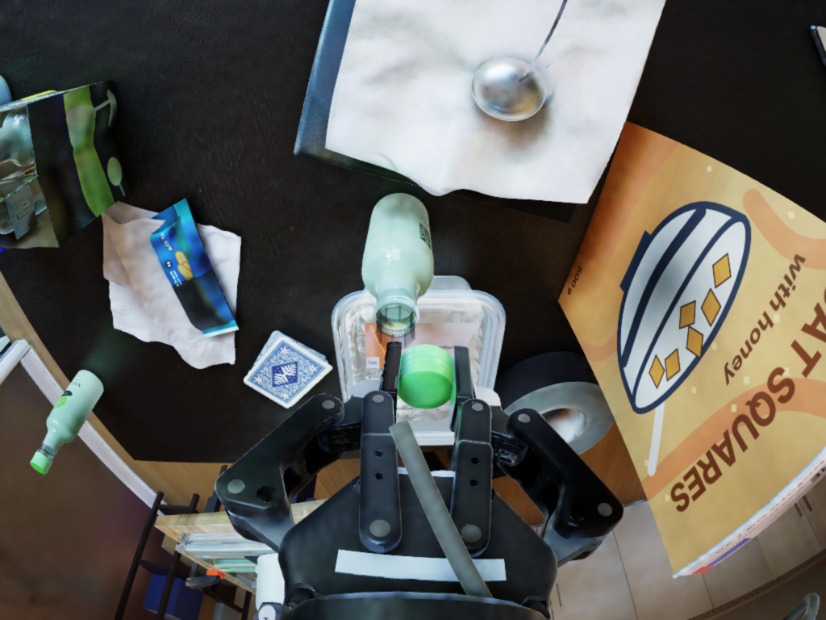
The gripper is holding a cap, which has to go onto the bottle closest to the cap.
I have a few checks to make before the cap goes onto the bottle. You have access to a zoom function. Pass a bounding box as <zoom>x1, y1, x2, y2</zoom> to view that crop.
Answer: <zoom>360, 290, 530, 460</zoom>
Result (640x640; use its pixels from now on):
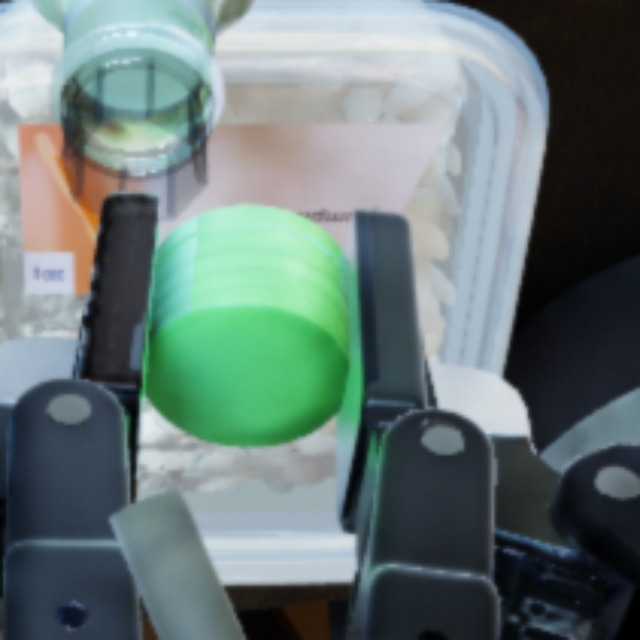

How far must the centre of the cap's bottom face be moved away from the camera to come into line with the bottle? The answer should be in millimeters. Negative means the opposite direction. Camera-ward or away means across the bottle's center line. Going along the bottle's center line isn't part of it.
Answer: 0

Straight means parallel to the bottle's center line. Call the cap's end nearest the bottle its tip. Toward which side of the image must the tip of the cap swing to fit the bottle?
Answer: Left

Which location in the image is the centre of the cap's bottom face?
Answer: (251, 280)

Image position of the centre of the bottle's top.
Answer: (135, 171)

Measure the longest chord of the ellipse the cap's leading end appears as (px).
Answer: 201 px

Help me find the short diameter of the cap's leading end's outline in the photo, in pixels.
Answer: 147 px

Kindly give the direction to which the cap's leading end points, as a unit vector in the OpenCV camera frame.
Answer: [0.06, -0.58, 0.81]

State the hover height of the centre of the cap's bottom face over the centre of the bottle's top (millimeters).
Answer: 22 mm

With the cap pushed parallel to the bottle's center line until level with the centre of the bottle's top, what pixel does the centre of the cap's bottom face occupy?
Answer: (245, 173)
